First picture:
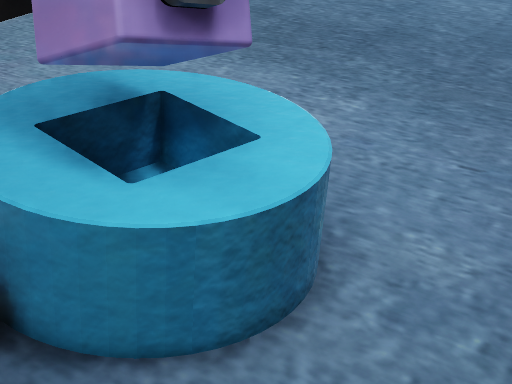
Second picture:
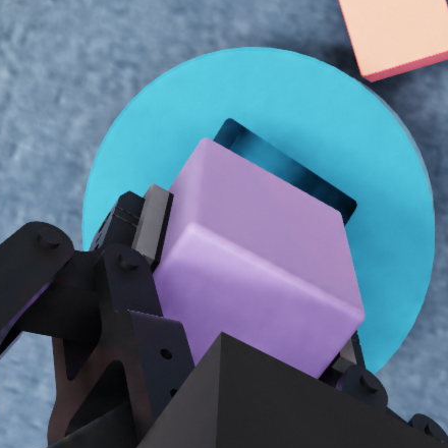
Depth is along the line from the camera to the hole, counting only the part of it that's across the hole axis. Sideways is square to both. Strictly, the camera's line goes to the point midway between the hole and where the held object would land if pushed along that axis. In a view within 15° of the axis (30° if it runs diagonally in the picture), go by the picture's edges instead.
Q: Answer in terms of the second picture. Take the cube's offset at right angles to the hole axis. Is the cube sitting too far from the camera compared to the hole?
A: No
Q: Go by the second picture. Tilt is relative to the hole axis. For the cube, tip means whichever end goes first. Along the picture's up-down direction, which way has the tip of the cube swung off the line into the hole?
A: Upward
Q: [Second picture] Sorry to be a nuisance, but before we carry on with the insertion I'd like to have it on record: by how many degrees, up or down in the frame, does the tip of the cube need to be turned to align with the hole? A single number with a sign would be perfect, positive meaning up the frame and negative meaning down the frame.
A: -26.5°
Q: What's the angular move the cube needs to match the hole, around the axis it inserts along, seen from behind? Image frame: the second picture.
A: 2.1 degrees counterclockwise
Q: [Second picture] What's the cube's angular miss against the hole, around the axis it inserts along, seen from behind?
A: 2.1 degrees clockwise
